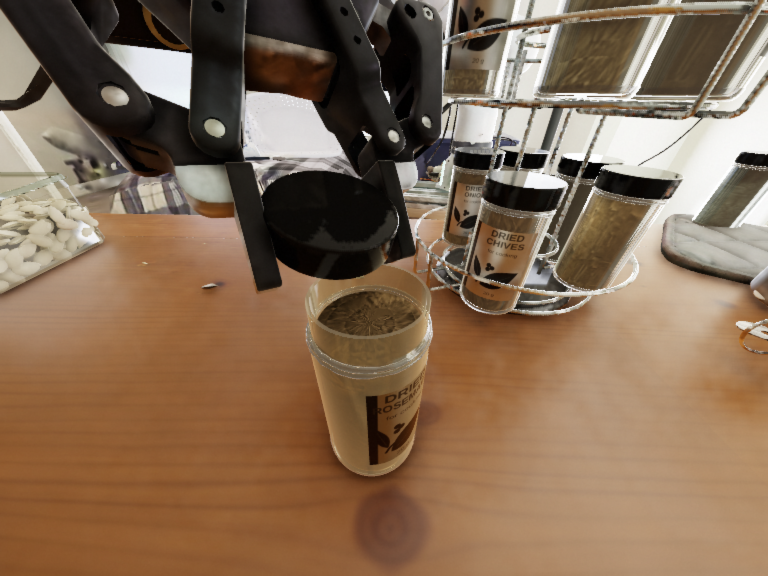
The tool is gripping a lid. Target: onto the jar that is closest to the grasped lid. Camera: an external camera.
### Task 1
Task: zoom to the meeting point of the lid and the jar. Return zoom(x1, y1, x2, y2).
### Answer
zoom(200, 150, 480, 430)
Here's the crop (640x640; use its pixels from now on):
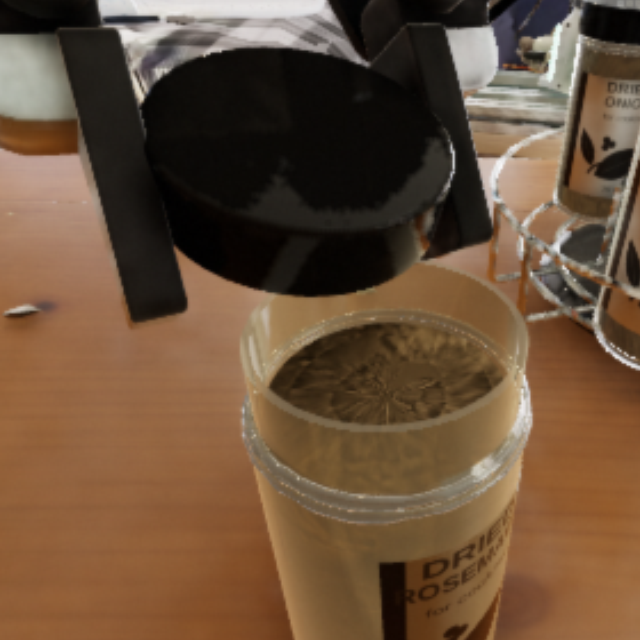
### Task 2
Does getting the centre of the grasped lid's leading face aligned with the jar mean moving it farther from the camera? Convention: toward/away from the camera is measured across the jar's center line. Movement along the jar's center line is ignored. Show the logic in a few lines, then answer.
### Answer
Lower end at (300, 191), jar at (385, 327)
Gap along the axis ≈ 11.2 mm
Pushed straight on, it lands at (308, 252)
Its miss has a component of 80.1 px farther from the camera
Scale that way ≈ 3.4 px/mm
Offset = 80.1 / 3.4 = 23.6 mm
Final answer: no
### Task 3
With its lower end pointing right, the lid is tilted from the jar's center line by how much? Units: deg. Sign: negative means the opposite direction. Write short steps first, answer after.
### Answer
Lower end at (300, 191)
10 mm back along its center line: (305, 138)
If it were straight, that would be at (293, 129)
The difference has a component of 12.2 px right
At about 6.79 px/mm, that's 12.2 / 6.79 = 1.8 mm
Its back end leans asin(1.8 / 10) = 10° that way, so its lower end points left
Final answer: -10
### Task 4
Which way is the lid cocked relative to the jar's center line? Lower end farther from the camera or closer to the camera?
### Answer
farther
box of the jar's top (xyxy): [240, 257, 530, 432]
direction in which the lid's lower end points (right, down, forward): [-0.23, 0.62, 0.75]
